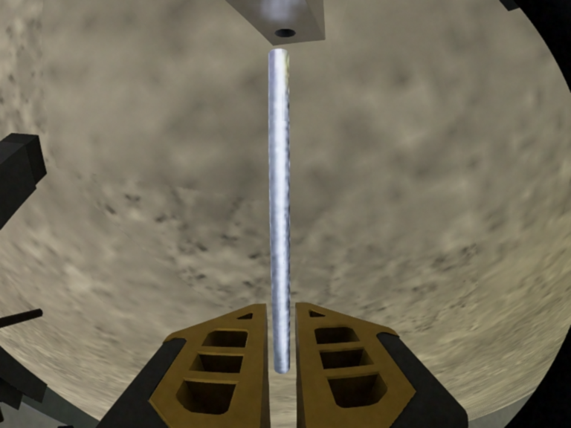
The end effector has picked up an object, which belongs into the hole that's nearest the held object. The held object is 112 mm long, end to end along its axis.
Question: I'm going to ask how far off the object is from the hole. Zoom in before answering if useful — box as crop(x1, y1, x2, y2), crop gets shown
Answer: crop(220, 0, 380, 160)
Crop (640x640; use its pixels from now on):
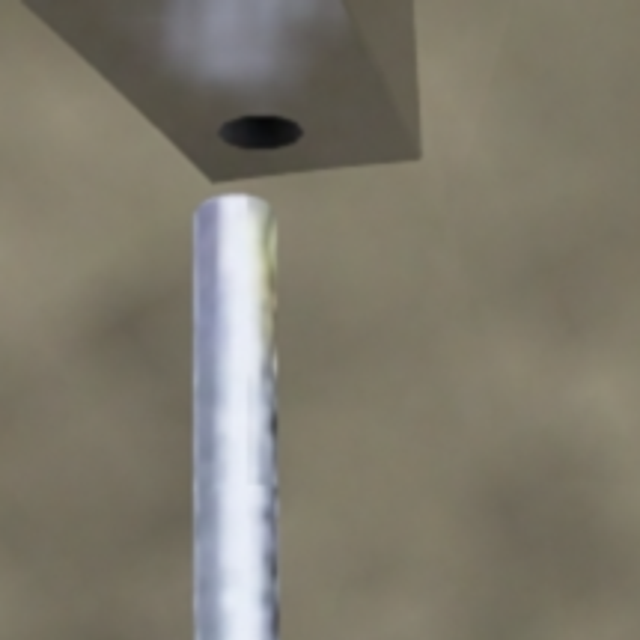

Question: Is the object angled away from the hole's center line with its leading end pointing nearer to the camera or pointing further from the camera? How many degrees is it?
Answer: Nearer, 1 degree

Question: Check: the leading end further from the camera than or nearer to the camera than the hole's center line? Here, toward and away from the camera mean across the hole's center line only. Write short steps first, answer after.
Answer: Leading end at (234, 206), hole at (260, 132)
Gap along the axis ≈ 8.4 mm
Pushed straight in, it lands at (233, 112)
Its miss has a component of 20.8 px nearer to the camera
Scale that way ≈ 5.21 px/mm
Offset = 20.8 / 5.21 = 4.0 mm
So: Nearer

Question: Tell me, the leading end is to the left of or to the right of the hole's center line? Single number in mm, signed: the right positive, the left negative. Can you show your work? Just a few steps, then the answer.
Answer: Leading end at (234, 206), hole at (260, 132)
Gap along the axis ≈ 8.4 mm
Pushed straight in, it lands at (233, 112)
Its miss has a component of 26.6 px to the left
Scale that way ≈ 12.68 px/mm
Offset = 26.6 / 12.68 = 2.1 mm
So: -2.1
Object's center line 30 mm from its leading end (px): (237, 588)
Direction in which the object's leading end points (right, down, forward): [-0.01, -0.98, -0.20]
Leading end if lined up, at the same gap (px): (261, 224)
